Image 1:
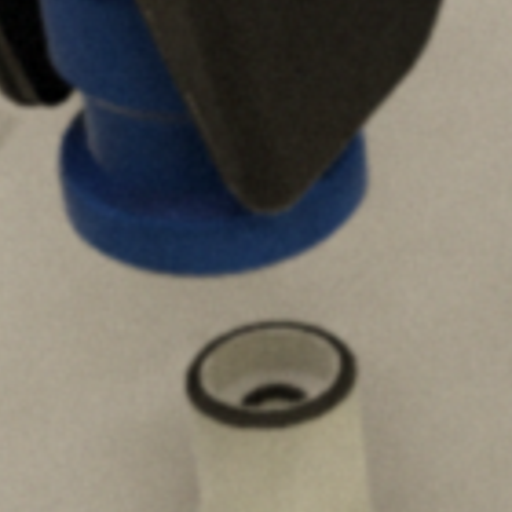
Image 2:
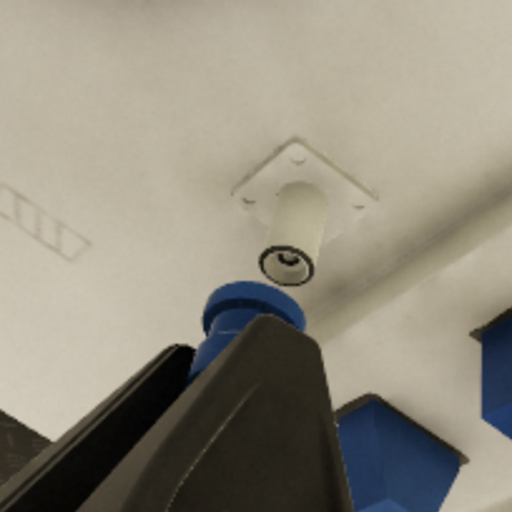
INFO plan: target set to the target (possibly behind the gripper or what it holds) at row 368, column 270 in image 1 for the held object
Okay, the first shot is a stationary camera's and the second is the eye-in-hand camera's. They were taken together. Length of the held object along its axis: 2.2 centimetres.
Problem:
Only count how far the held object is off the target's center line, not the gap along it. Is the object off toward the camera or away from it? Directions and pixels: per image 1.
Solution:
away
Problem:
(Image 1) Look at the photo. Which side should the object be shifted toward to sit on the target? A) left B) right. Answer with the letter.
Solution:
B
